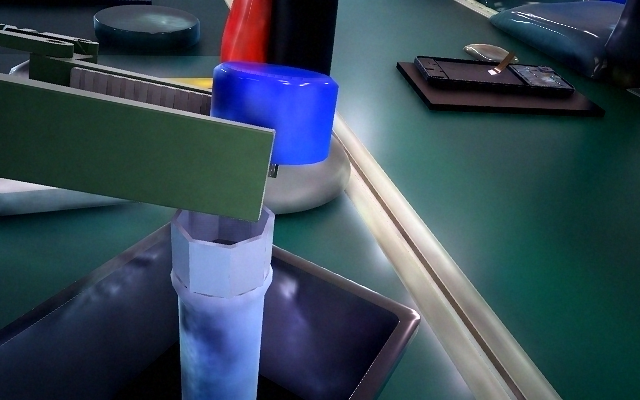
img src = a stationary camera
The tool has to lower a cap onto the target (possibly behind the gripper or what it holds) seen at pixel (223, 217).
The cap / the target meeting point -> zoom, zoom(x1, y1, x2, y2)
zoom(80, 0, 400, 320)
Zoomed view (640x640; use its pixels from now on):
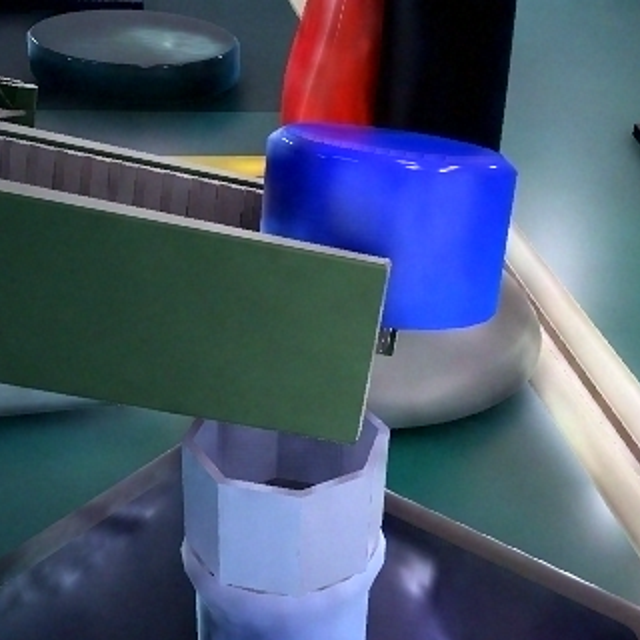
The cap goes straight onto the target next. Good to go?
No. Swing the cap's rear end 3° left and 13° towards the camera, pivoting on its leading end. Shift the cap 11.8 mm left and 12.3 mm towards the camera. Then push it straight on.
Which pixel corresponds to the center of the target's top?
[287, 434]
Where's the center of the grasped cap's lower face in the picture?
[377, 294]
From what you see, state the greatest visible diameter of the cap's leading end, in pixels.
241
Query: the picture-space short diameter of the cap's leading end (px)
60
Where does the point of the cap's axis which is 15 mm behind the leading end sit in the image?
[389, 189]
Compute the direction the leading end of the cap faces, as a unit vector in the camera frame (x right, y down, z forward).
[-0.14, 0.93, 0.33]
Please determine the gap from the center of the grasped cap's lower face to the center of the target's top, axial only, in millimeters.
16.6
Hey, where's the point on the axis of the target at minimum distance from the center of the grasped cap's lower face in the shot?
[289, 331]
